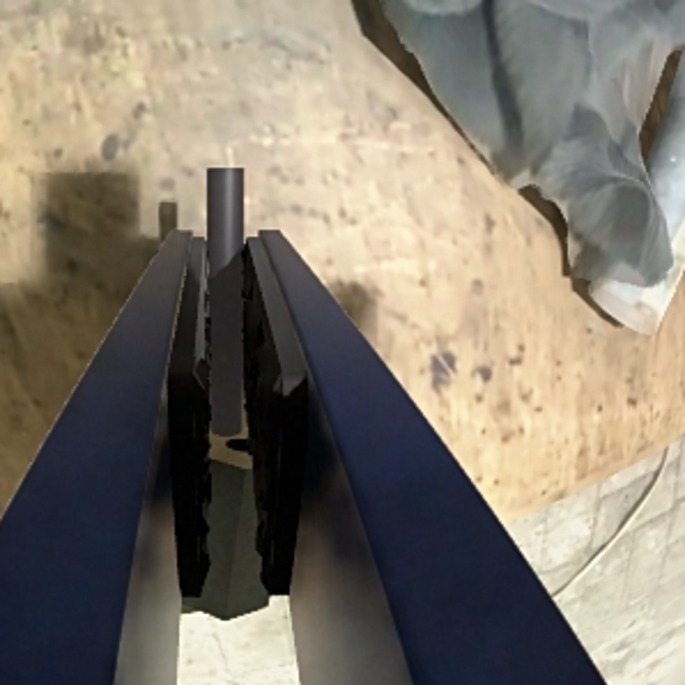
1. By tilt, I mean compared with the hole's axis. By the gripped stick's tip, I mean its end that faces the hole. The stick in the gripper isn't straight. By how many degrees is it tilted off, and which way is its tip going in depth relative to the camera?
8°, tip away from the camera

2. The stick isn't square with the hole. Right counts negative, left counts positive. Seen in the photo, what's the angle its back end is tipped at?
6°

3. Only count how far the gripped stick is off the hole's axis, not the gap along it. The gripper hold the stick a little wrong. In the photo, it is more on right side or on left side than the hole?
Left side

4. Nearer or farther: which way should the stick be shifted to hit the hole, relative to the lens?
Farther

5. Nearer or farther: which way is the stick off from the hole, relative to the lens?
Nearer

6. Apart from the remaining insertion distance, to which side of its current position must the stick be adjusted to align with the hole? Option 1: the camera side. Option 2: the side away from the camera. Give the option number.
2
